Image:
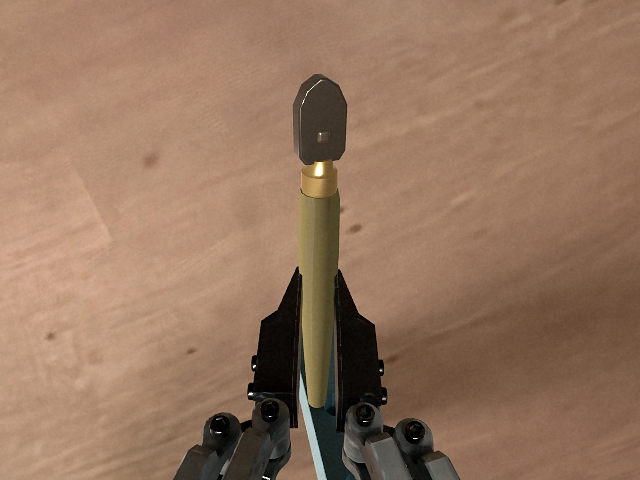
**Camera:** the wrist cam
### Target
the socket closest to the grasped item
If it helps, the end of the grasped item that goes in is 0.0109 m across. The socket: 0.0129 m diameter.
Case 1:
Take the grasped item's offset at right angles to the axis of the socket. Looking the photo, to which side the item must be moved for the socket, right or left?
Right

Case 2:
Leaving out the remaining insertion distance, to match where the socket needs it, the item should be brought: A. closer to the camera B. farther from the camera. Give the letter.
A

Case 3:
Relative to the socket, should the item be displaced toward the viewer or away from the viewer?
Toward the viewer

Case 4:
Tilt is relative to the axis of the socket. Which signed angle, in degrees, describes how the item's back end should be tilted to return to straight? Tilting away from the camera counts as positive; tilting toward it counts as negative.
-4°

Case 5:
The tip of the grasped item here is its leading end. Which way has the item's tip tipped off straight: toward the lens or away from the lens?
Toward the lens, by 4°.

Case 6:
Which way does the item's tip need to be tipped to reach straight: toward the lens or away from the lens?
Away from the lens, by 4°.
